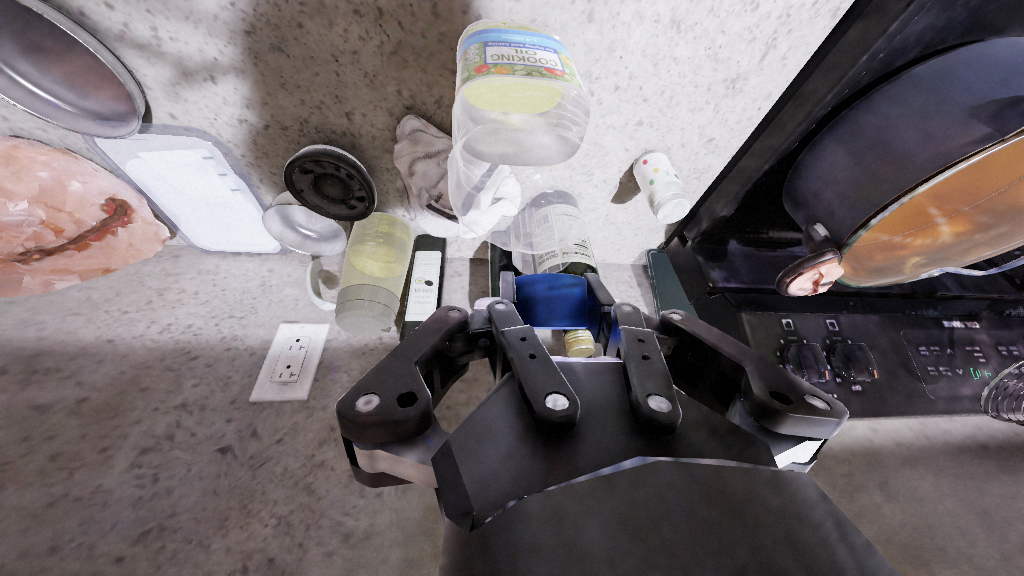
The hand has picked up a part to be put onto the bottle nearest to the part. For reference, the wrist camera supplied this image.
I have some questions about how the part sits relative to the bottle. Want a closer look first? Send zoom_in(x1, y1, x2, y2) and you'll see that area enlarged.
zoom_in(470, 200, 610, 340)
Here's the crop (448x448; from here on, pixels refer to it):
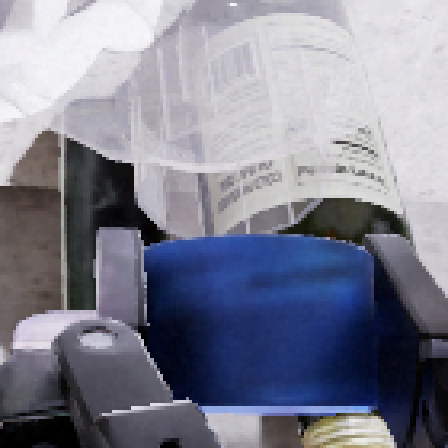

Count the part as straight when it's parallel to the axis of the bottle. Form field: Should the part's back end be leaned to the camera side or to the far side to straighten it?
The back end should be leaned 24° to the camera side.

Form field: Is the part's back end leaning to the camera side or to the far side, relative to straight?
The back end leans 24° to the far side.

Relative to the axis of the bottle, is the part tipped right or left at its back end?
Left

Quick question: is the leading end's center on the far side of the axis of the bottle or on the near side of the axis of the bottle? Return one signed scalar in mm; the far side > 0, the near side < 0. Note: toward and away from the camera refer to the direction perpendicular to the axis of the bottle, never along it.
0.6
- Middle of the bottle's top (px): [234, 183]
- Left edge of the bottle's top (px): [135, 200]
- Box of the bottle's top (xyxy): [136, 114, 333, 242]
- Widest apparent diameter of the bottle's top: 200 px
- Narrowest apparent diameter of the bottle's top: 125 px
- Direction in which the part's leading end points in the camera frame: [0.01, -0.99, 0.16]
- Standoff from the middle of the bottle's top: 16.1 mm
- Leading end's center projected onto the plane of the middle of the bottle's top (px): [237, 185]
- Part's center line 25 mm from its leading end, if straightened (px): [268, 385]
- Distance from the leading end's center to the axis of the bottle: 0.7 mm
